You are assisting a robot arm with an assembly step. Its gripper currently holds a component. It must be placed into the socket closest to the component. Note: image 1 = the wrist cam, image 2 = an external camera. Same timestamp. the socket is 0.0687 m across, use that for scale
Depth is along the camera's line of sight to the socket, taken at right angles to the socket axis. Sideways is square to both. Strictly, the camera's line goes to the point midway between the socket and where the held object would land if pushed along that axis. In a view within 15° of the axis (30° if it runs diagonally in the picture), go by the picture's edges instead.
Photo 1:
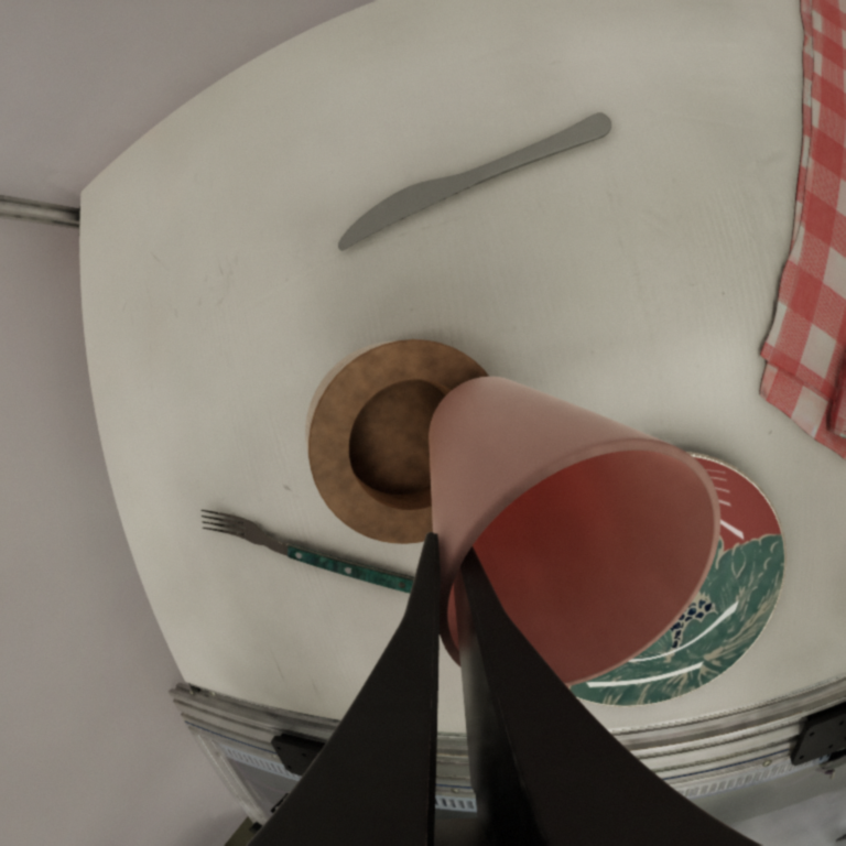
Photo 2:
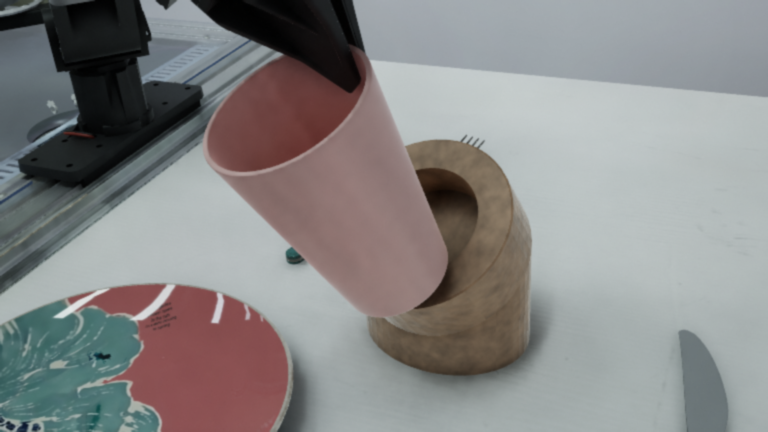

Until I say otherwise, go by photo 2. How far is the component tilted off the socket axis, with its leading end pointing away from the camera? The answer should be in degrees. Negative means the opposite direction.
-13
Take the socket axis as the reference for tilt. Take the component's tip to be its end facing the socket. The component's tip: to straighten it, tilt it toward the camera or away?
Away, by 13°.
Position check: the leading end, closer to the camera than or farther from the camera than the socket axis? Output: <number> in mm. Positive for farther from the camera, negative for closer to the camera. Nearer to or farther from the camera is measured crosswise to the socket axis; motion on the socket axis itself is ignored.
-23
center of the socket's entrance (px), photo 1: (415, 446)
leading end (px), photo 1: (486, 432)
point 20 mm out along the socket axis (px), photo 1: (427, 455)
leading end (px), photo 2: (397, 273)
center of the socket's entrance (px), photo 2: (420, 220)
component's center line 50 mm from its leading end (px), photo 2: (357, 214)
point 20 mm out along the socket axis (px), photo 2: (407, 203)
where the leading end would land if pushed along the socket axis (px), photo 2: (402, 278)
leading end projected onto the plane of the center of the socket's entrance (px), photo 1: (480, 430)
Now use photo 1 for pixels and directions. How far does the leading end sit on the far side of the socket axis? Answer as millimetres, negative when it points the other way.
28
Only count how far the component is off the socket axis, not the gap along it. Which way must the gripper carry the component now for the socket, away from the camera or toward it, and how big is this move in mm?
Toward the camera, 28 mm.
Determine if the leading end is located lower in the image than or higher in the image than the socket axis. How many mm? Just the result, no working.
higher, 24 mm
